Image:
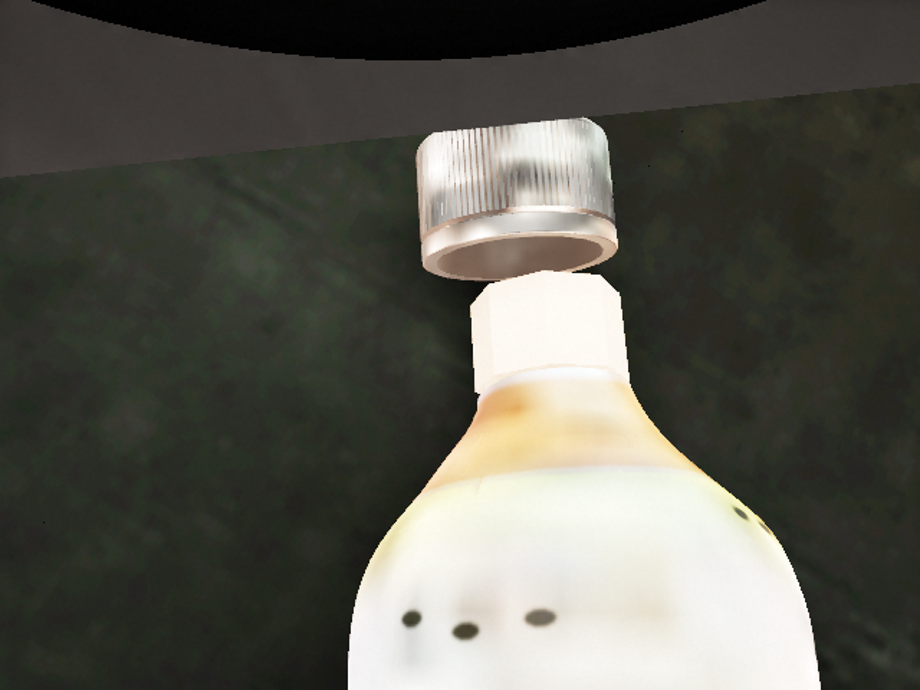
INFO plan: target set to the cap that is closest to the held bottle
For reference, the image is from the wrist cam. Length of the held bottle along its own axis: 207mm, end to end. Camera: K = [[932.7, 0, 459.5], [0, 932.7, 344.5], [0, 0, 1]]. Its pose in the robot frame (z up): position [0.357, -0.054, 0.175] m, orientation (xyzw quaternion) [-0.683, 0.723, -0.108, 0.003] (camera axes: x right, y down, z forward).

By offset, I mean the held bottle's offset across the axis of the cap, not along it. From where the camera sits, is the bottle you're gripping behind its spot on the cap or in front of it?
Behind
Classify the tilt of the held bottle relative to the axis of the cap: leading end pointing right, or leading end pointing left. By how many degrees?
0°
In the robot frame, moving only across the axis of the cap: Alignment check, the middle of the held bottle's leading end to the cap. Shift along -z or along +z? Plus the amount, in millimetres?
10 mm +z
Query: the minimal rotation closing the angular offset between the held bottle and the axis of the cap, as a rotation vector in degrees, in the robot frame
[0, -10, 2]
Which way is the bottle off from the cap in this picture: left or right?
right
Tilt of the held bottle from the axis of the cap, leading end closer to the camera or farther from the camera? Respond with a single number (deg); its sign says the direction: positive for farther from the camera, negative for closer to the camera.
10
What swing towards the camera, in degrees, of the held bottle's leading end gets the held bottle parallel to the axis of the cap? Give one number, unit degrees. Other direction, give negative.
10
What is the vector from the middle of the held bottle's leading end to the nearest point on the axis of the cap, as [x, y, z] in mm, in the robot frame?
[-0.1, 6.1, 10.3]
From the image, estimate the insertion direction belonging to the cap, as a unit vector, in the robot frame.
[1.00, 0.00, 0.01]
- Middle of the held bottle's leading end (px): [544, 299]
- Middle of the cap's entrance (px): [519, 257]
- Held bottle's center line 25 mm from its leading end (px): [556, 443]
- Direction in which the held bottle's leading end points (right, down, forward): [-0.05, -0.95, 0.31]
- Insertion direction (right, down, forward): [-0.07, -0.99, 0.14]
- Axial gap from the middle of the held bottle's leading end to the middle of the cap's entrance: 5 mm
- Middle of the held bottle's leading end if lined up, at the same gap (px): [522, 287]
